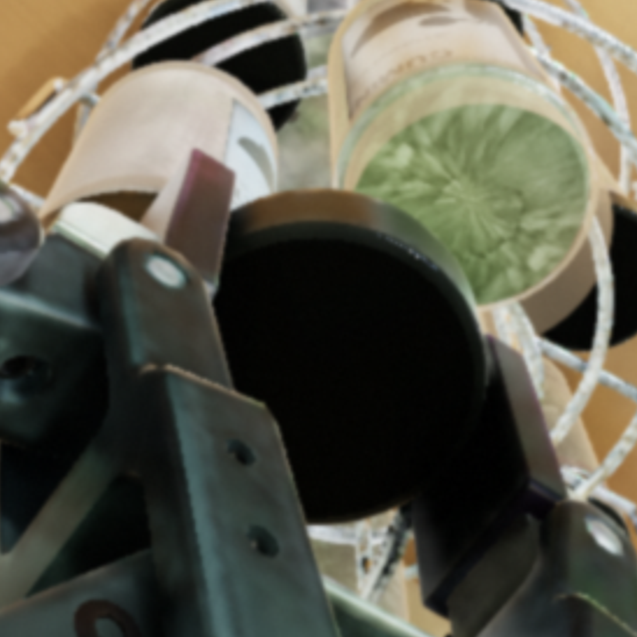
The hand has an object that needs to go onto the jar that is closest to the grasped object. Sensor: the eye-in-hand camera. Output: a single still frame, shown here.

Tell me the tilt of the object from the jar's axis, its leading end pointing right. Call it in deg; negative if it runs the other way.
1

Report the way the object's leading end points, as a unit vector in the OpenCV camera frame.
[-0.02, -0.29, 0.96]

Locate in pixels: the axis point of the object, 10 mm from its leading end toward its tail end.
(316, 373)

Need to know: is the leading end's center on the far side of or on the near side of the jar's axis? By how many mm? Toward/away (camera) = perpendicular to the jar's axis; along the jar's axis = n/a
far side, 7.4 mm

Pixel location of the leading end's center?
(318, 336)

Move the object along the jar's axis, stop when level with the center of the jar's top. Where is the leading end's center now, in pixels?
(317, 267)

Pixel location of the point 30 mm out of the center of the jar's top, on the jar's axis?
(498, 286)

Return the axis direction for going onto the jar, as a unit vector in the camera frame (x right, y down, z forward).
[-0.04, -0.29, 0.96]

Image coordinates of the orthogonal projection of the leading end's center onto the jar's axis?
(489, 261)

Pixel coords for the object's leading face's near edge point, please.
(290, 188)

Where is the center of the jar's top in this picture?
(469, 200)
